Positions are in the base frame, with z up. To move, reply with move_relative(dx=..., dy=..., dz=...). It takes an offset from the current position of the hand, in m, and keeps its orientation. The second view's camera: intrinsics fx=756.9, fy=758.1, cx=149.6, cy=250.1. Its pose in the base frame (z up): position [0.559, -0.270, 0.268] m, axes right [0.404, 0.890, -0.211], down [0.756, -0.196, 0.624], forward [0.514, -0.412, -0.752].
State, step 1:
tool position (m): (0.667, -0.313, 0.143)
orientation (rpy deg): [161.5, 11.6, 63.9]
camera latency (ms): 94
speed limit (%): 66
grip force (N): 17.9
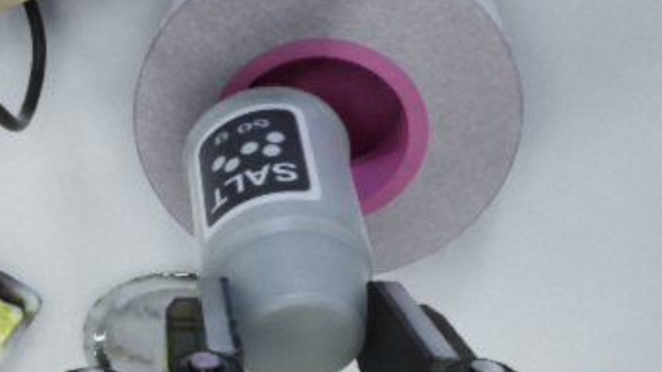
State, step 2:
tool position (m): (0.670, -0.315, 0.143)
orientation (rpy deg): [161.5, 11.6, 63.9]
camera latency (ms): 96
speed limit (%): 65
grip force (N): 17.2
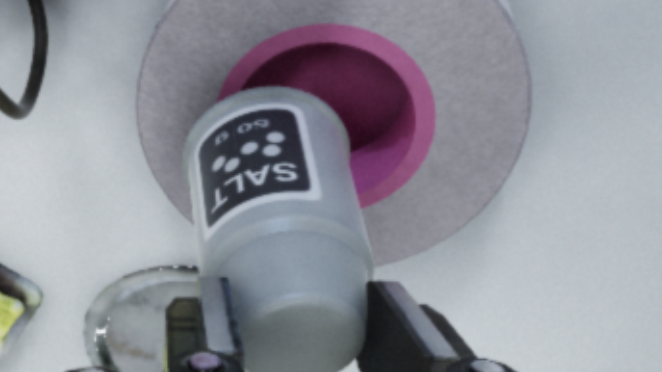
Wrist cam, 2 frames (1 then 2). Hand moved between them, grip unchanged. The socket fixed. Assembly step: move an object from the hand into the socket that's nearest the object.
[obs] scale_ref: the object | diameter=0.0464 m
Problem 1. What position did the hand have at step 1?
(0.667, -0.313, 0.143)
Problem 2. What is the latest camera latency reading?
96 ms
